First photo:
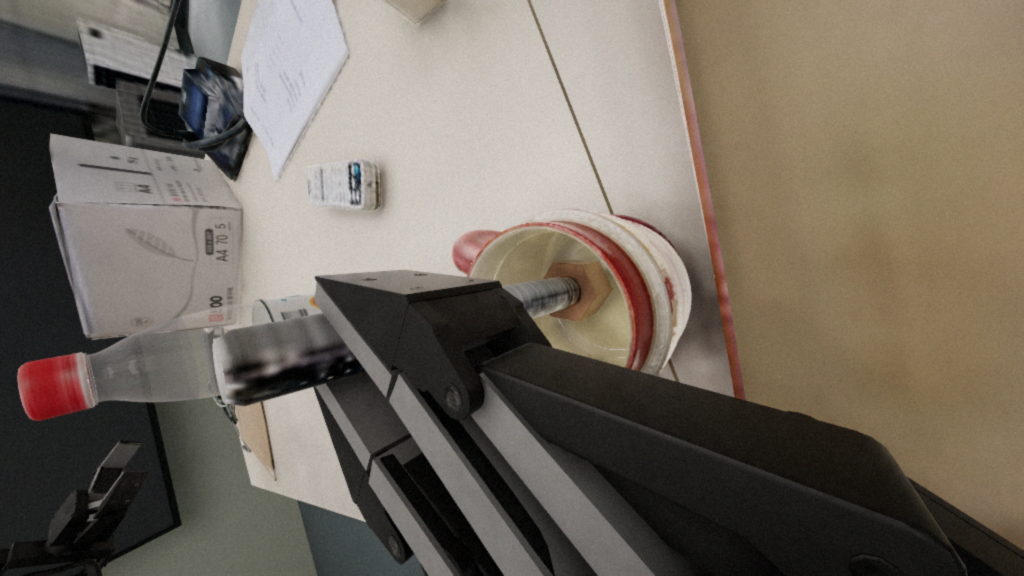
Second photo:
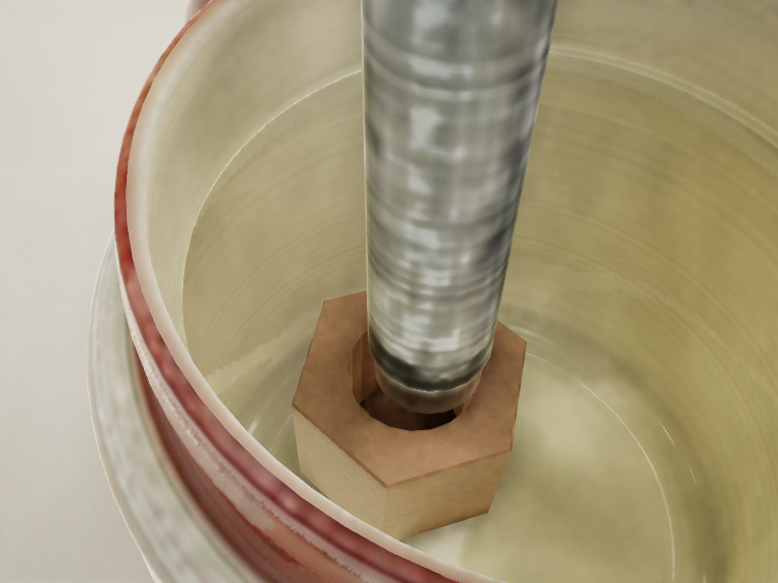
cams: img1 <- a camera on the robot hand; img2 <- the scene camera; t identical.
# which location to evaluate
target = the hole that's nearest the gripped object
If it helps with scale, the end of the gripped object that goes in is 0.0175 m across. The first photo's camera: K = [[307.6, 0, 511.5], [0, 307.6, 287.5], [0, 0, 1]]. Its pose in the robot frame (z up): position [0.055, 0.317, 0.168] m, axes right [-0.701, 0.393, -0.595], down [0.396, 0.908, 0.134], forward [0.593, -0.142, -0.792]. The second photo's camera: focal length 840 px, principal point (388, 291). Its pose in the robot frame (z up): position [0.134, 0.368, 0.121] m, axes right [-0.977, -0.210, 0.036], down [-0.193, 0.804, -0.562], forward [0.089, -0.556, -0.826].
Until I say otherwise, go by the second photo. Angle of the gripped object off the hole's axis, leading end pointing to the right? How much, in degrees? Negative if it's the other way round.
2
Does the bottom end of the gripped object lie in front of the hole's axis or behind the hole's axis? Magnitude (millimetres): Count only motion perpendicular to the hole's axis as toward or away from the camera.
In front, 0.5 mm
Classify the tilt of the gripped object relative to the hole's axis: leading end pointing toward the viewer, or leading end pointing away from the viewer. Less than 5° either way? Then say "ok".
ok
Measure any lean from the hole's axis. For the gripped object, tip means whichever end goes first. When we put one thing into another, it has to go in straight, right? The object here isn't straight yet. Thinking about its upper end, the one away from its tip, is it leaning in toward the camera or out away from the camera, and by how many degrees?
Out away from the camera, 3 degrees.
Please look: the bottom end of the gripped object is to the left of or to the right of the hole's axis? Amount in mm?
Right, 2.2 mm
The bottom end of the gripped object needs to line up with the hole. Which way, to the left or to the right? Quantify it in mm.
Left, 2.2 mm
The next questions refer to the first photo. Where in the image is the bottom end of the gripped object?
(567, 291)
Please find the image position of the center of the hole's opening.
(565, 291)
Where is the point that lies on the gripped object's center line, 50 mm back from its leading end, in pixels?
(512, 304)
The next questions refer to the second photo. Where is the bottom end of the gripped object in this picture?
(427, 372)
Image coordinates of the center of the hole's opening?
(412, 370)
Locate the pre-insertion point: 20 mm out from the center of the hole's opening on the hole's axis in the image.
(421, 297)
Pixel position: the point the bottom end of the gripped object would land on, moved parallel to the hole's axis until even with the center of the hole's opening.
(426, 375)
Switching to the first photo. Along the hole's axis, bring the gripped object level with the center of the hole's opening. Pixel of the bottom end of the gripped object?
(568, 290)
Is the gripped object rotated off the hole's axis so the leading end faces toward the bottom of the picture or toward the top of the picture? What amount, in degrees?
Down, 2°
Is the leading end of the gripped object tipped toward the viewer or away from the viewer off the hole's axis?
Toward
